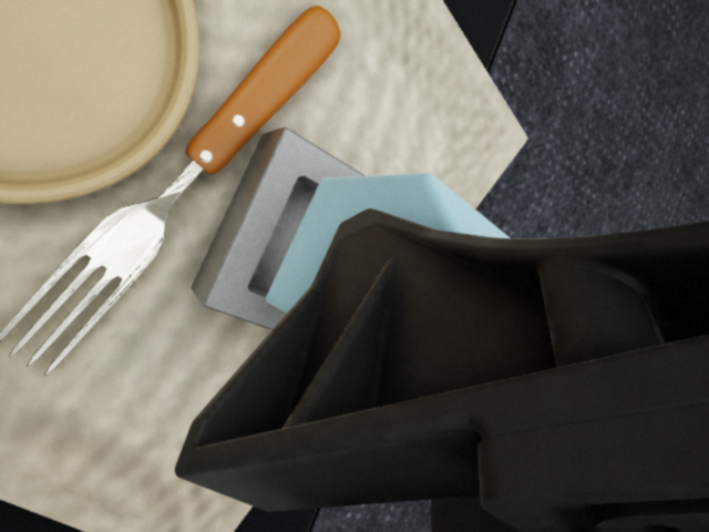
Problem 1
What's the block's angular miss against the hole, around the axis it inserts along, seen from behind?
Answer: 2 degrees clockwise
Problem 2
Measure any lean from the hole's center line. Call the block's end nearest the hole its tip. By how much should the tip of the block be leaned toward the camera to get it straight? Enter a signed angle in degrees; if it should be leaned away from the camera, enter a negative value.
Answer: -6°
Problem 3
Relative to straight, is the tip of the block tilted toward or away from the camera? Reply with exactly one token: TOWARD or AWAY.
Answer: TOWARD
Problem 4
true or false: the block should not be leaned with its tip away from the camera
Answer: false
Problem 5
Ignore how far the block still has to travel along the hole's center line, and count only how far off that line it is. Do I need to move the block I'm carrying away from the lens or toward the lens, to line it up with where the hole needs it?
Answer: I need to move it away from the lens.
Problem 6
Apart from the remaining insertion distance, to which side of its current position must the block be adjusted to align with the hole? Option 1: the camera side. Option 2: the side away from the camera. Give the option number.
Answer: 2
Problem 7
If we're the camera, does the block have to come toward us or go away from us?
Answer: away from us
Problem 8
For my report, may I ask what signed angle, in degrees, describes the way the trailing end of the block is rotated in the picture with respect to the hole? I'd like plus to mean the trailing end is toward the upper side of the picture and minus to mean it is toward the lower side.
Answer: +4°
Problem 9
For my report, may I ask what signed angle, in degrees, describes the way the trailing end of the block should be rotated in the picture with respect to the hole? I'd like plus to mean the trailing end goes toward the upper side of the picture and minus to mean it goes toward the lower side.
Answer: -4°
